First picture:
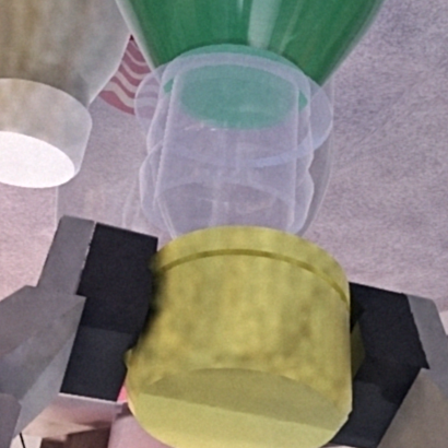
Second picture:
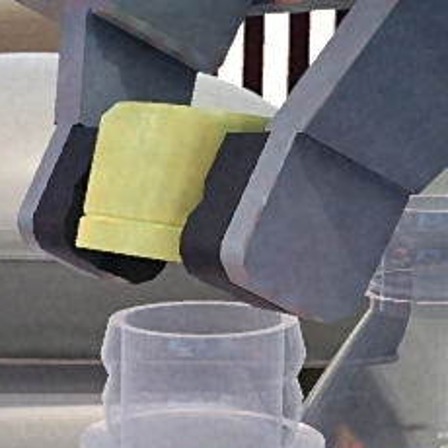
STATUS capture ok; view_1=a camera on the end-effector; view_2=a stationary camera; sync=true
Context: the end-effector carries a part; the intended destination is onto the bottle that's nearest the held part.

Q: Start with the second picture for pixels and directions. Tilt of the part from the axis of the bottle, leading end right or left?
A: Left
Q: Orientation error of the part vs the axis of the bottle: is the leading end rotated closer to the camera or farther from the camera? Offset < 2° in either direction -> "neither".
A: Closer
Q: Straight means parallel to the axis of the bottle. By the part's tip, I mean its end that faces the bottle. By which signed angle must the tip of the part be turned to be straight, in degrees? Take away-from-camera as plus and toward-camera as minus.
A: +9.7°
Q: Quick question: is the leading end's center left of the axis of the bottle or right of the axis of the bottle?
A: Left
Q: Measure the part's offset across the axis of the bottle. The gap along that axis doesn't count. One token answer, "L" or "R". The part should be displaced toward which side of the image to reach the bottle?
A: R
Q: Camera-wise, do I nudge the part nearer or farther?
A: farther
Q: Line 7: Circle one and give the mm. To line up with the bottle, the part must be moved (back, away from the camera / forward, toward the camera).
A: Back, away from the camera, 7.6 mm
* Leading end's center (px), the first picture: (246, 289)
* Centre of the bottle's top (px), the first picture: (223, 214)
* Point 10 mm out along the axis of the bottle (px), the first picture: (216, 278)
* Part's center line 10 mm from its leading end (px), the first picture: (241, 351)
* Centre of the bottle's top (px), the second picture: (202, 318)
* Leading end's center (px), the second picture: (193, 263)
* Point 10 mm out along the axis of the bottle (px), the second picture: (203, 246)
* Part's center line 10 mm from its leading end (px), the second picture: (207, 188)
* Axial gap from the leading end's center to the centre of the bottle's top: 9.0 mm
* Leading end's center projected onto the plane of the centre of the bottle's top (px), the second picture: (192, 329)
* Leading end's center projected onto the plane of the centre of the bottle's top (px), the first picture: (250, 233)
